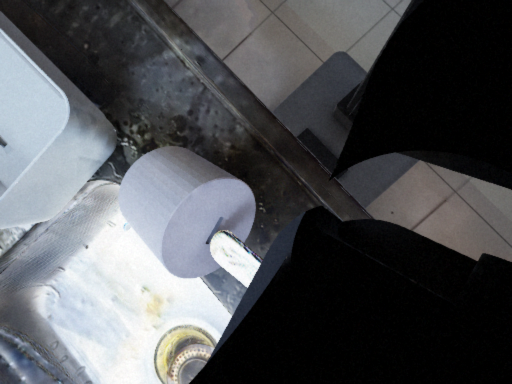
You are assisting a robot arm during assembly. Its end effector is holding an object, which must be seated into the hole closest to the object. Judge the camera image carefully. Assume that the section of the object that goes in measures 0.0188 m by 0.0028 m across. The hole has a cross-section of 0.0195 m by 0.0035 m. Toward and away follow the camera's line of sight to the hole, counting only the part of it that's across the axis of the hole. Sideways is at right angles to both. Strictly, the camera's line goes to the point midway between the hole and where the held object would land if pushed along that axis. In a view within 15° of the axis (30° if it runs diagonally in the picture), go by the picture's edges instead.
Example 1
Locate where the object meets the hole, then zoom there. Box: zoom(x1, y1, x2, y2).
zoom(160, 200, 260, 300)
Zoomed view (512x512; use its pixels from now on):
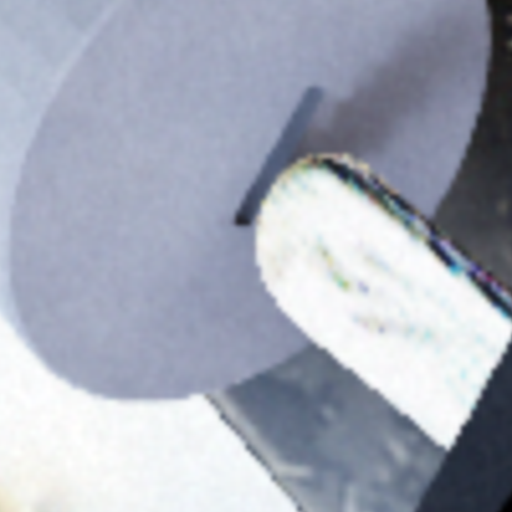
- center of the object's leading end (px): [273, 192]
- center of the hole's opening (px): [279, 156]
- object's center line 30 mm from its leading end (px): [428, 327]
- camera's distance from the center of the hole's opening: 16.7 cm
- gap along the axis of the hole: 1 mm
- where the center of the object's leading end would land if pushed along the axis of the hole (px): [268, 187]

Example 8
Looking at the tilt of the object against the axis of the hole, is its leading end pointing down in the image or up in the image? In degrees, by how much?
down, 0.1 deg

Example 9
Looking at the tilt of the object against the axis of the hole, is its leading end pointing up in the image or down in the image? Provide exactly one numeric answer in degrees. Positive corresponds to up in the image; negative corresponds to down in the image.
-0.1

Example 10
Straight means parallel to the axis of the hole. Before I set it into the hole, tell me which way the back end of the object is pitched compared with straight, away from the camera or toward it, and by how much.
Toward the camera by 5.2°

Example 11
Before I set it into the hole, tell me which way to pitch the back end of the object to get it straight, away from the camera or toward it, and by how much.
Away from the camera by 5.2°
